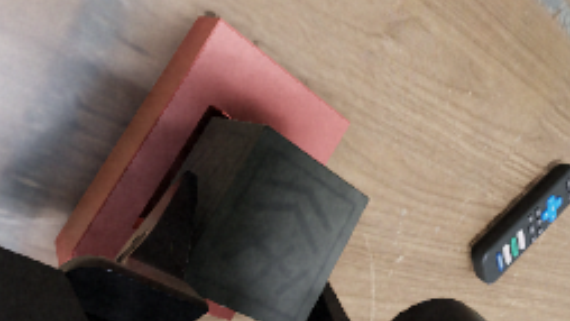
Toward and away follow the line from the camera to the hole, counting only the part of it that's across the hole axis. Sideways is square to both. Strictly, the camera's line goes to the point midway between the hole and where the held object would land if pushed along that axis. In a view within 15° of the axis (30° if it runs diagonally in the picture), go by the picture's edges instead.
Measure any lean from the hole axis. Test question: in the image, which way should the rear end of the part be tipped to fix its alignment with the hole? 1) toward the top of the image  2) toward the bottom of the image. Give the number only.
2

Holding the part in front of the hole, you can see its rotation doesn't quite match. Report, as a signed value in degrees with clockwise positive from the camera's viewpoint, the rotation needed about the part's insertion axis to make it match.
-2 degrees

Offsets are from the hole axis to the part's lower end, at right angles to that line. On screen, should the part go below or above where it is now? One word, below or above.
above

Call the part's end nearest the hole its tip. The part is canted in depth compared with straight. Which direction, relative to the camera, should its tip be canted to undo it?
Toward the camera

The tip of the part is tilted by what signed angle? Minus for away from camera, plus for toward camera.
-9°
